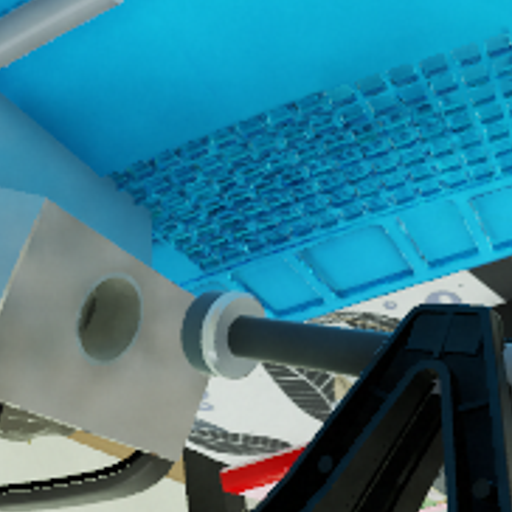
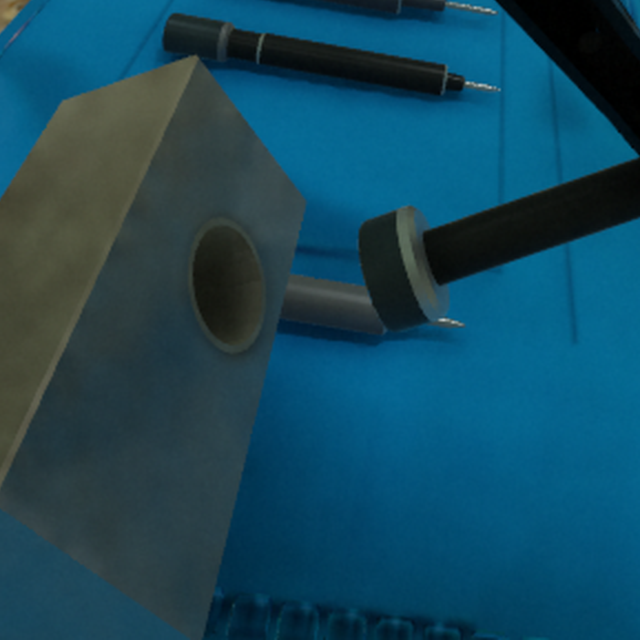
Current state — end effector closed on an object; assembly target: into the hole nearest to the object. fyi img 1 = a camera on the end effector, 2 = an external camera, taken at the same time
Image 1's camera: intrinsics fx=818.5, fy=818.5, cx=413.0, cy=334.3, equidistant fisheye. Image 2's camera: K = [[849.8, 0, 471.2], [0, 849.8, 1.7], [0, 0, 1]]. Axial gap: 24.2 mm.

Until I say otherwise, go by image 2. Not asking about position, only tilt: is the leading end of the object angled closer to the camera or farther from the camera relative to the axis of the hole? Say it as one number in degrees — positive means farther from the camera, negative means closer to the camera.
-10
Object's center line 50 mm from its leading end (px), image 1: [424, 362]
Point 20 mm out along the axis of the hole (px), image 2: [341, 253]
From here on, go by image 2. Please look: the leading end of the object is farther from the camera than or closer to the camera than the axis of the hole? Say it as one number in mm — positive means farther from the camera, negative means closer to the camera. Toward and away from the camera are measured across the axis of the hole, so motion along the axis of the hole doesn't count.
1.3
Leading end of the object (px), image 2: [376, 277]
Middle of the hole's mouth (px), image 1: [110, 319]
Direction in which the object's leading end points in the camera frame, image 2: [-0.94, 0.34, 0.04]
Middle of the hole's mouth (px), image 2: [229, 283]
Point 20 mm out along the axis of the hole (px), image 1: [179, 342]
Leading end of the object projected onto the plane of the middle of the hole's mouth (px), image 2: [239, 313]
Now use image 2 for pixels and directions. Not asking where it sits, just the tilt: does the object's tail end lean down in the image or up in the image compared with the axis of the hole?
Up
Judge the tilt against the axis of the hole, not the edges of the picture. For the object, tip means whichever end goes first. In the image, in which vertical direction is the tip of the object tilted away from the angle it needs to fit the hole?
Down
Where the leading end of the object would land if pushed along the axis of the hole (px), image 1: [125, 305]
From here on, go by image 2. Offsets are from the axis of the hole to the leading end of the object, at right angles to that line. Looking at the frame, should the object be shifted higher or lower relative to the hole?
Higher
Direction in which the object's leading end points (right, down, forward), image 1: [-0.85, -0.10, 0.51]
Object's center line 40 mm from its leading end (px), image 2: [627, 191]
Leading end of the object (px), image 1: [209, 331]
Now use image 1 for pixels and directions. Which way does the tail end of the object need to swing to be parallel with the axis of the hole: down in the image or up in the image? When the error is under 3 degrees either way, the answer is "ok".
Down
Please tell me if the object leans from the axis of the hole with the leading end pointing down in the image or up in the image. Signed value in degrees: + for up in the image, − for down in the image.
-6
